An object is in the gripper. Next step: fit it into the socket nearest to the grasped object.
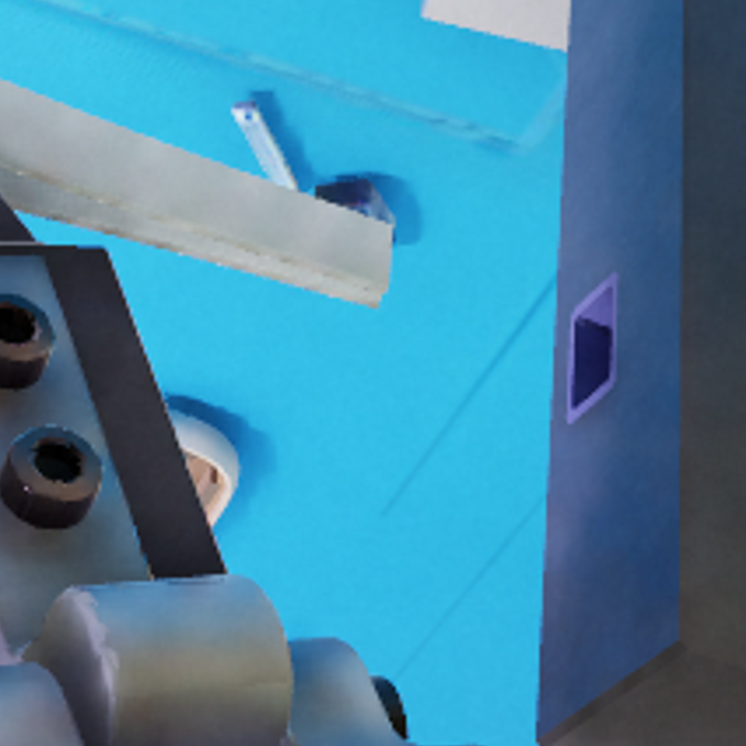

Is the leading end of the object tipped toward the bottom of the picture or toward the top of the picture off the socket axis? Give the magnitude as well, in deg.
4° up
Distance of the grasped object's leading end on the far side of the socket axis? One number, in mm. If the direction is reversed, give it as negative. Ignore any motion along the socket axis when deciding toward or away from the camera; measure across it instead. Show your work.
Leading end at (384, 266), socket at (592, 347)
Gap along the axis ≈ 18.8 mm
Pushed straight in, it lands at (592, 349)
Its miss has a component of 1.0 px nearer to the camera
Scale that way ≈ 5.29 px/mm
Offset = 1.0 / 5.29 = 0.2 mm
Final answer: -0.2
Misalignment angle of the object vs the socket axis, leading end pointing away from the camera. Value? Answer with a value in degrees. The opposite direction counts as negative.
-7
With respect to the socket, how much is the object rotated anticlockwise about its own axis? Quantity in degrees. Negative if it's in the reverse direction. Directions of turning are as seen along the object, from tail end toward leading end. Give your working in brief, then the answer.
Across its leading end, its midline runs from (377, 279) to (391, 253)
Matched to the socket, that would run from (377, 277) to (391, 255)
So it's rolled about 10° anticlockwise
Final answer: 10
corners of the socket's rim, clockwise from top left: (574, 318), (613, 282), (610, 377), (571, 412)
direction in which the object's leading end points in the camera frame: [0.94, 0.30, 0.19]
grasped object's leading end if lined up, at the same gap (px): (384, 264)
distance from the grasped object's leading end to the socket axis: 0.2 mm
